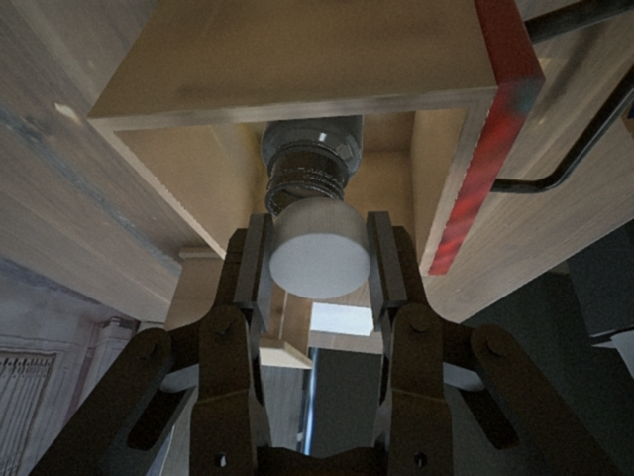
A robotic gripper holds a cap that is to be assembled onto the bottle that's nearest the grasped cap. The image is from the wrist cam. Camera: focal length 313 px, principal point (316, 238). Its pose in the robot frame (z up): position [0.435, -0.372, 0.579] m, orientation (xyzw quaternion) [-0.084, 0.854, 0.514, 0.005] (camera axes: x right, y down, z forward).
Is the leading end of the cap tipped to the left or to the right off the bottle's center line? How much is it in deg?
Left, 4°
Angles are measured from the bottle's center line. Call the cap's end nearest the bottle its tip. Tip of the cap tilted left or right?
Left
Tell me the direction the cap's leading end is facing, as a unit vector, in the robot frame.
[0.05, 0.31, -0.95]
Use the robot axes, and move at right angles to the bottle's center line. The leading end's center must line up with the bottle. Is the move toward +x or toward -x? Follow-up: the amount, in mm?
+x, 8 mm
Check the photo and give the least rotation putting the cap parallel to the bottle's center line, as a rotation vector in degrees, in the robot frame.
[-18, 3, 0]
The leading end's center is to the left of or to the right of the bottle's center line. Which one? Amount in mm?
Right, 8 mm
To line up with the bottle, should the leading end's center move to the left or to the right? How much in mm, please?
Left, 8 mm
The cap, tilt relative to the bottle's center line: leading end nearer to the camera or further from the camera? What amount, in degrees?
Further, 18°
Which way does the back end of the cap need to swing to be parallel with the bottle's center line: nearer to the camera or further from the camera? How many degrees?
Further, 18°
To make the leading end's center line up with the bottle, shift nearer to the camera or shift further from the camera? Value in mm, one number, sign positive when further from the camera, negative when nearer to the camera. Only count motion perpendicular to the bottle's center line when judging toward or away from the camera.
1
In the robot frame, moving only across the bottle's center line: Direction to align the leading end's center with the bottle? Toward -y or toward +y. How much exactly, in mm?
+y, 1 mm
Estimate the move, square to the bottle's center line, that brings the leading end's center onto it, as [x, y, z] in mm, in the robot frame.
[7.8, 1.2, 0.0]
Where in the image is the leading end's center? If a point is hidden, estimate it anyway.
(319, 234)
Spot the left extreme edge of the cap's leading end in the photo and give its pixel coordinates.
(273, 230)
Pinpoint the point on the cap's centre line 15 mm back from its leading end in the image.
(320, 262)
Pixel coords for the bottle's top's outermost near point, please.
(305, 185)
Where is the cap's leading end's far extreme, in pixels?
(316, 264)
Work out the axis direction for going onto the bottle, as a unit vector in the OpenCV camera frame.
[0.10, -0.88, 0.47]
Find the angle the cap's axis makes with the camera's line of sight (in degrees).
44°
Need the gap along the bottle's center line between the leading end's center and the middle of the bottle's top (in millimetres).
11 mm
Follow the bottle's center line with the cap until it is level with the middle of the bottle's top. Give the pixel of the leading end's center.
(322, 211)
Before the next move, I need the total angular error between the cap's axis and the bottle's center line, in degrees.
18°
